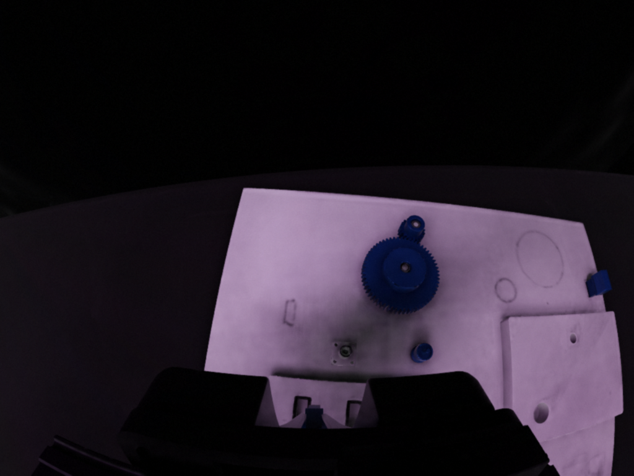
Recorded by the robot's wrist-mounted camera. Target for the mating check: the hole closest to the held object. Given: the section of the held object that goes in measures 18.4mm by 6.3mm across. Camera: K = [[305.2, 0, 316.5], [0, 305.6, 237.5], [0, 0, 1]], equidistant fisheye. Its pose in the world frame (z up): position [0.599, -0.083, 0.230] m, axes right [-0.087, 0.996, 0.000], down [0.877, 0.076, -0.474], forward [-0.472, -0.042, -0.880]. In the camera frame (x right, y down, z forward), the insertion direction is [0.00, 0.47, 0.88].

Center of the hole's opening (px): [301, 412]

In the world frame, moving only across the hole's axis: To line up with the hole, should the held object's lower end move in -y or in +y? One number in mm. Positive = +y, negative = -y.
-9
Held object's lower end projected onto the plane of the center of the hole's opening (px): [314, 414]

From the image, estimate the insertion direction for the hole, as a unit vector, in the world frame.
[0.00, 0.00, -1.00]
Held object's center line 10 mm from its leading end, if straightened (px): [314, 421]

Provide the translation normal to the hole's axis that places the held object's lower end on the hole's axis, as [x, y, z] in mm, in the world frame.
[-0.4, -9.1, 0.0]
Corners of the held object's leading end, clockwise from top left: [308, 404], [320, 405], [319, 434], [308, 434]
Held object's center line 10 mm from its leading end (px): [314, 425]

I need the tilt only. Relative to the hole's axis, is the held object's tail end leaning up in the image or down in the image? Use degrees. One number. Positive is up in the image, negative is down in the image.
-13

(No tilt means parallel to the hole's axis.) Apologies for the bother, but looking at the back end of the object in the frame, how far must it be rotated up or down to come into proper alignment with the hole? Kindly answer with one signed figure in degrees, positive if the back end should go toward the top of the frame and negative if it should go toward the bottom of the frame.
+13°
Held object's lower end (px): [314, 419]

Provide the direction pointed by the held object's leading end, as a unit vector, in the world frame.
[-0.23, -0.01, -0.97]
